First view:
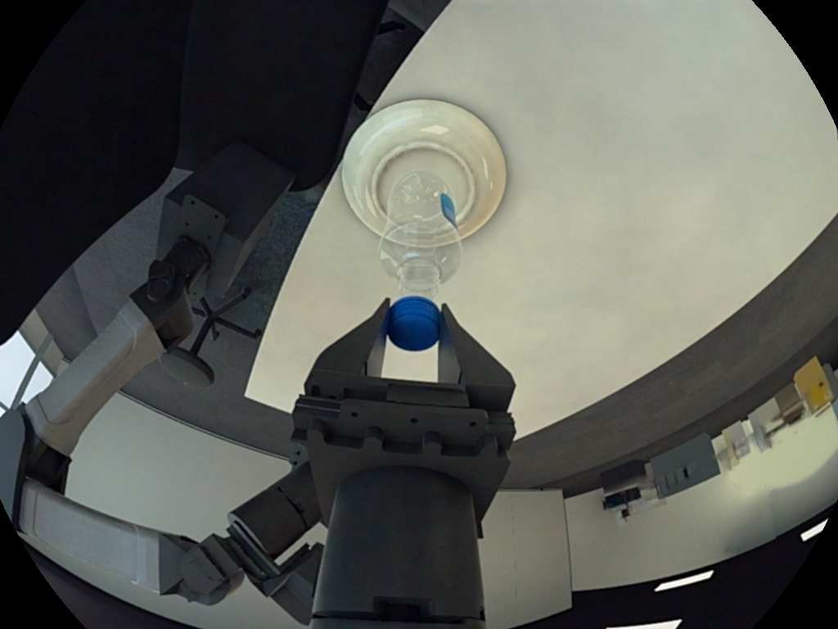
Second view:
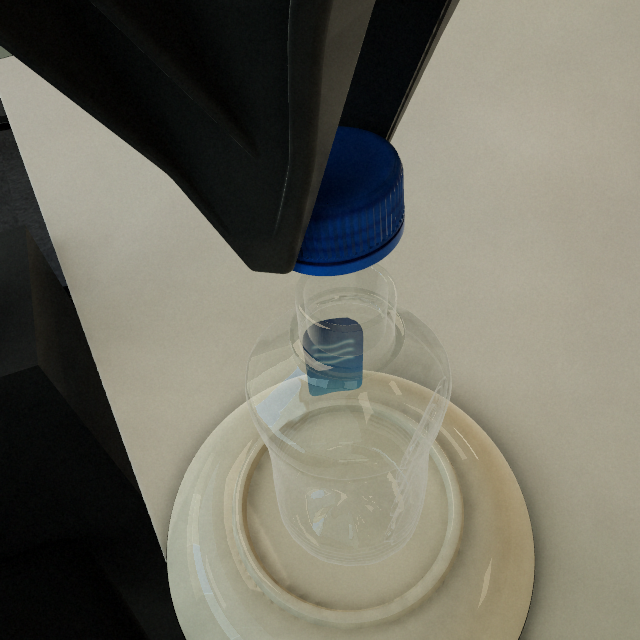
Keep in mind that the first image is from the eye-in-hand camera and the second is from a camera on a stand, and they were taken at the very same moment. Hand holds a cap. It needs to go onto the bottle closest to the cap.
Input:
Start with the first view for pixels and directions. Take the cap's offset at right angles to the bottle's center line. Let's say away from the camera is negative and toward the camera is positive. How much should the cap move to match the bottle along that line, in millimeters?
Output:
-1.7 mm
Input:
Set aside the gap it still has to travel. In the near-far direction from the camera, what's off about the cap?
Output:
It's too near the camera.
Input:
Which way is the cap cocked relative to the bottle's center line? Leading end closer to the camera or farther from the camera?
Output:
Farther
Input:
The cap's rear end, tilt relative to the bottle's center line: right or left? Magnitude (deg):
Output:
0 degrees
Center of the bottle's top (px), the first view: (419, 291)
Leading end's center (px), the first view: (414, 315)
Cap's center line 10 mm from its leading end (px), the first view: (414, 327)
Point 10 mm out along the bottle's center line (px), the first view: (418, 302)
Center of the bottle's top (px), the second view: (345, 291)
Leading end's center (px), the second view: (332, 226)
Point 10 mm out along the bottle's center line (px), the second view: (345, 263)
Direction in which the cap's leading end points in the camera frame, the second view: [0.12, 0.66, 0.75]
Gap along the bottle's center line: 23.0 mm
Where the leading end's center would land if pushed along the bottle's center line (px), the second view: (335, 295)
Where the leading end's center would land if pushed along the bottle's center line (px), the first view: (415, 289)
